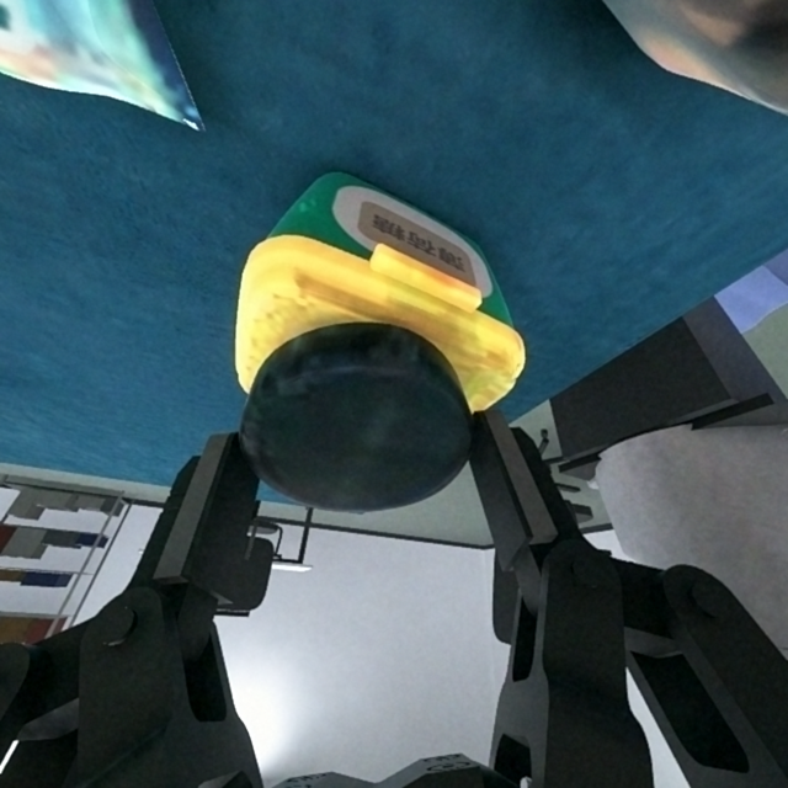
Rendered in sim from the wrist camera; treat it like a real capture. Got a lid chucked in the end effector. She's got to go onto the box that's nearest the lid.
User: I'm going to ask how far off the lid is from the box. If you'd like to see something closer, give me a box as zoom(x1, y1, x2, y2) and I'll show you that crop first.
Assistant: zoom(80, 100, 570, 590)
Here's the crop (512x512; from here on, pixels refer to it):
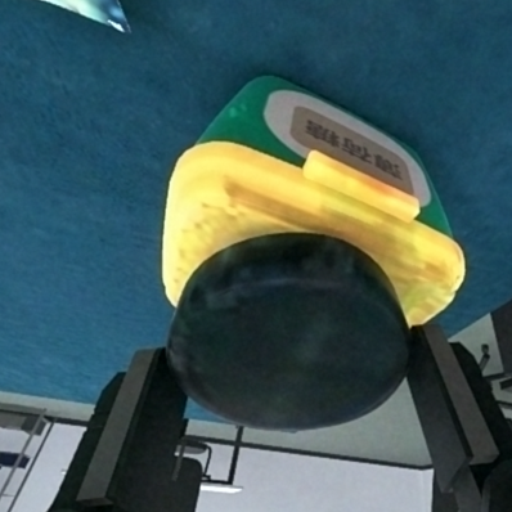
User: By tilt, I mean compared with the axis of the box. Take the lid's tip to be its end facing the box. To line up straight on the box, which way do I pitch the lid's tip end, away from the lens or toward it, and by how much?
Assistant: Toward the lens, 15°
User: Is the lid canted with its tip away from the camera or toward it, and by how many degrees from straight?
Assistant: Tip away from the camera, 15°
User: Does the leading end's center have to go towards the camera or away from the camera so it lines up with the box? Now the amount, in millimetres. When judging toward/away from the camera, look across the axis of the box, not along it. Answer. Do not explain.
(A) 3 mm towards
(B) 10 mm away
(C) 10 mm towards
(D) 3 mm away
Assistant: D
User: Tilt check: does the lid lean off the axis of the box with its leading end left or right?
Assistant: Left
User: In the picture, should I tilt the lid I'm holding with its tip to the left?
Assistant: No
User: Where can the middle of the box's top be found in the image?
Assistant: (303, 302)
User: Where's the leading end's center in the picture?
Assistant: (296, 332)
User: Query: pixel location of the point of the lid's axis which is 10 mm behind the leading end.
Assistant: (297, 359)
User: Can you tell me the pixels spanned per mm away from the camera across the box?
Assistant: 1.7
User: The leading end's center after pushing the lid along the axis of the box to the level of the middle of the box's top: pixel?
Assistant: (300, 296)
